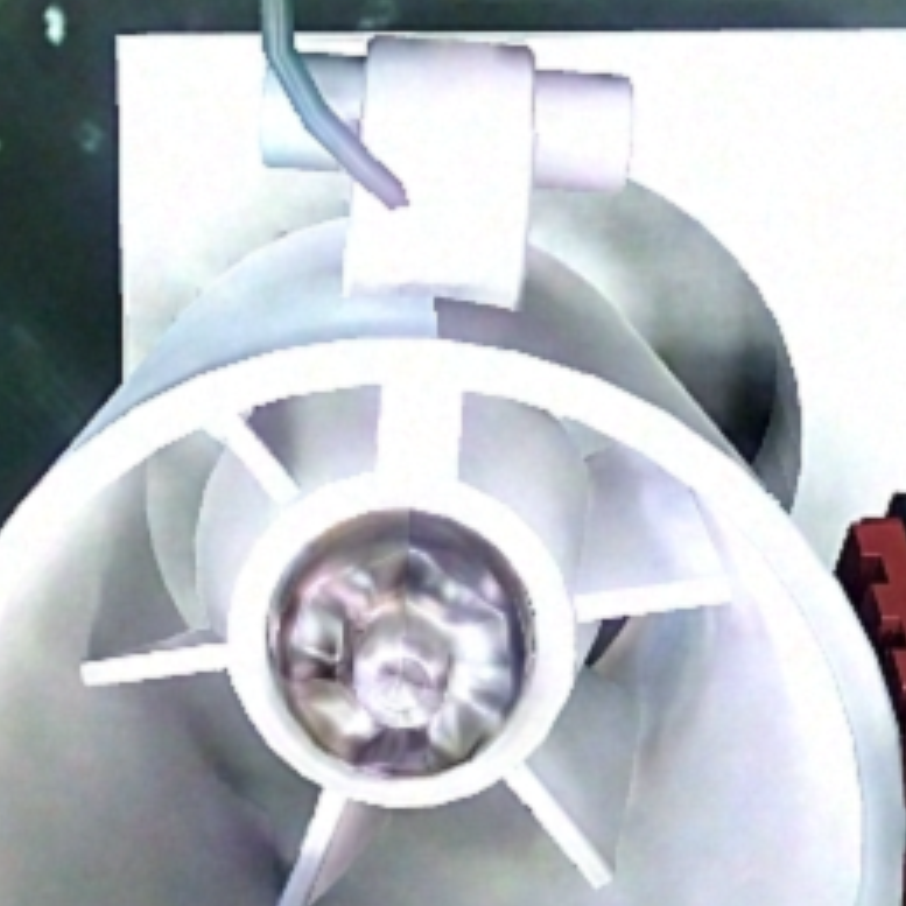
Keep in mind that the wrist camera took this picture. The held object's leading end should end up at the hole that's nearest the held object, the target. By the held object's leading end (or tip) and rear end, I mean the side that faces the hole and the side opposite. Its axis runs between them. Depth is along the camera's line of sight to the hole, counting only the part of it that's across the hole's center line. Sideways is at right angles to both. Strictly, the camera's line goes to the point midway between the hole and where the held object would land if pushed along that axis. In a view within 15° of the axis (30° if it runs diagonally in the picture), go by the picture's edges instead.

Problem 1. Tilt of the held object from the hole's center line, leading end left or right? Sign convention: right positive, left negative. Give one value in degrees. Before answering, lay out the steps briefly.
Leading end at (401, 491)
50 mm back along its center line: (399, 782)
If it were straight, that would be at (251, 772)
The difference has a component of 140.9 px right
At about 16.76 px/mm, that's 140.9 / 16.76 = 8.4 mm
Its rear end leans asin(8.4 / 50) = 10° that way, so its leading end points left
Answer: -10
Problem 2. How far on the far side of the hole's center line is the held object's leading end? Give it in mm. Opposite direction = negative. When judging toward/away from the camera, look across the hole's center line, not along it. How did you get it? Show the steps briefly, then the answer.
Leading end at (401, 491), hole at (517, 422)
Gap along the axis ≈ 12.6 mm
Pushed straight in, it lands at (423, 451)
Its miss has a component of 66.9 px to the far side
Scale that way ≈ 8.93 px/mm
Offset = 66.9 / 8.93 = 7.5 mm
Answer: 7.5
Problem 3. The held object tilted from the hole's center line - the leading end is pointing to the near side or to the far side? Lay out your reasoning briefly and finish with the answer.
Leading end at (401, 491)
50 mm back along its center line: (399, 782)
If it were straight, that would be at (251, 772)
The difference has a component of 54.1 px to the near side
At about 14.98 px/mm, that's 54.1 / 14.98 = 3.6 mm
Its rear end leans asin(3.6 / 50) = 4° that way, so its leading end points to the far side
Answer: far side
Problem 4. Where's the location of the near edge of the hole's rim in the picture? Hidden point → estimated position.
(627, 176)
